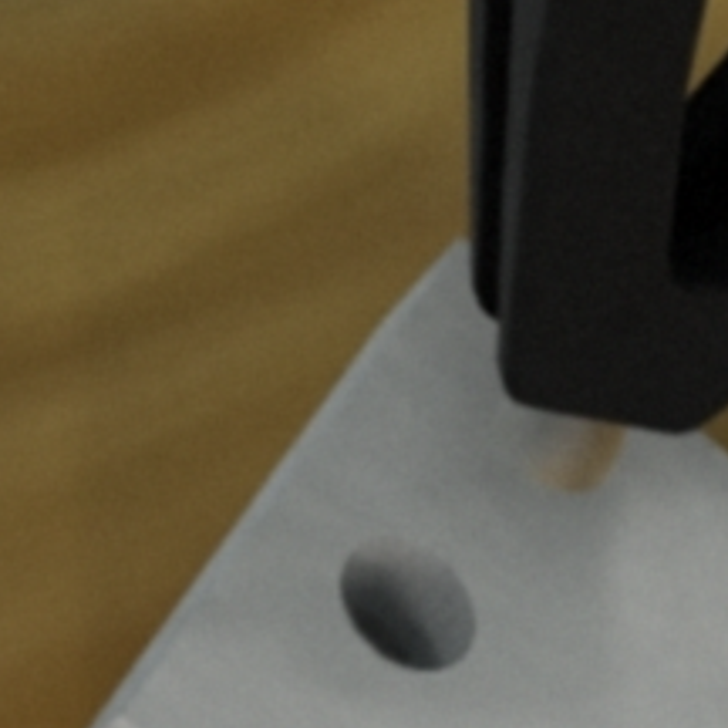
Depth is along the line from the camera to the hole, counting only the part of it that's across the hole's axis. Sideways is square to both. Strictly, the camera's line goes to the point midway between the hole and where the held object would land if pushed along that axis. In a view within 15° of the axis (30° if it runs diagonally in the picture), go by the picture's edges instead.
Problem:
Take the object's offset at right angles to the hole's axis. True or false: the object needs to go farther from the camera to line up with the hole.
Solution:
False
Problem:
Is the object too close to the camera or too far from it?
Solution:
Too far
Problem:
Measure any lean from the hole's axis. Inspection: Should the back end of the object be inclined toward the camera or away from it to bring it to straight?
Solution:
The back end should be inclined 9° toward the camera.
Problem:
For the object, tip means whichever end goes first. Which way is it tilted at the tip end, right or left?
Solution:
right
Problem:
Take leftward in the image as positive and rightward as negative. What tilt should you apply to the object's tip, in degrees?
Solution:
12°
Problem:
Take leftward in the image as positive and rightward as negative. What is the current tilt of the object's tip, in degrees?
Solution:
-12°
